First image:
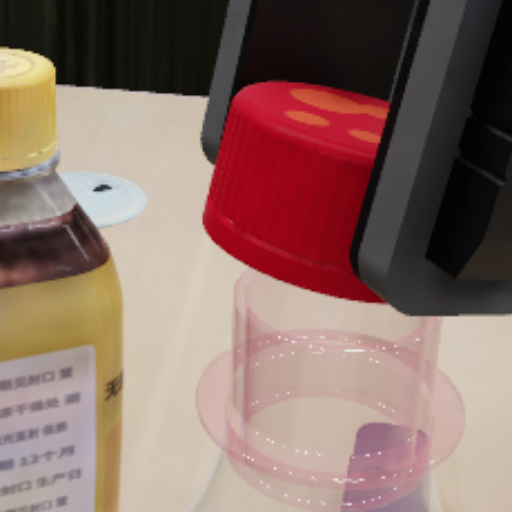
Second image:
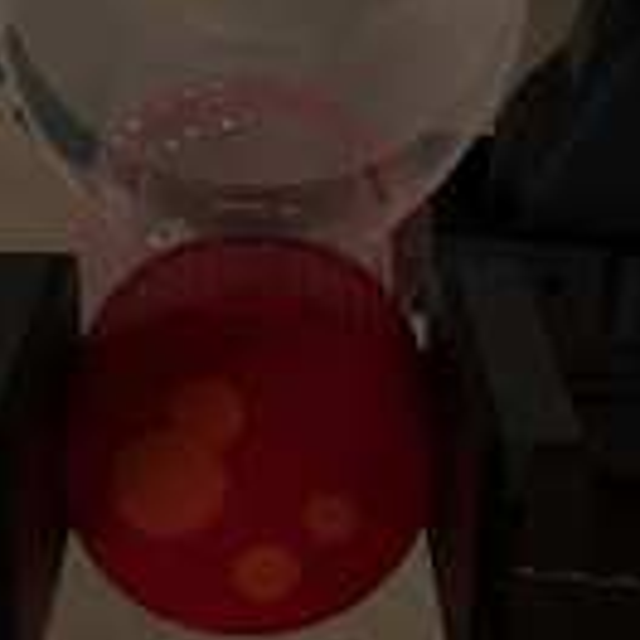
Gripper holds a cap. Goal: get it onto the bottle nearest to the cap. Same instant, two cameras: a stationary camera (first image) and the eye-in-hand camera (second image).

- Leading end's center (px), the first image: [325, 248]
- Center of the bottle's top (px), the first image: [338, 294]
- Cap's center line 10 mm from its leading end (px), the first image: [348, 167]
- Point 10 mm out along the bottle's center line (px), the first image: [345, 218]
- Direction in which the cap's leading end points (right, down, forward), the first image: [-0.23, 0.92, 0.31]
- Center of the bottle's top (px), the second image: [251, 327]
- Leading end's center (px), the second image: [250, 393]
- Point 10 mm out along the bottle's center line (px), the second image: [252, 395]
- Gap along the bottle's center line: 6.6 mm
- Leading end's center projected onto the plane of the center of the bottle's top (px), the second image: [250, 349]
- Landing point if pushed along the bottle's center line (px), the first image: [321, 297]
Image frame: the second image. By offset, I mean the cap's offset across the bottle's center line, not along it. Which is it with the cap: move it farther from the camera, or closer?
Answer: Move it closer to the camera, 2.3 mm.
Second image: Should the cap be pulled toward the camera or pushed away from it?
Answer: pulled
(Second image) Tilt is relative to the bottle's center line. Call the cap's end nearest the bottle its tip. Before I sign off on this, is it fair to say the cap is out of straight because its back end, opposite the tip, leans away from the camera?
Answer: No
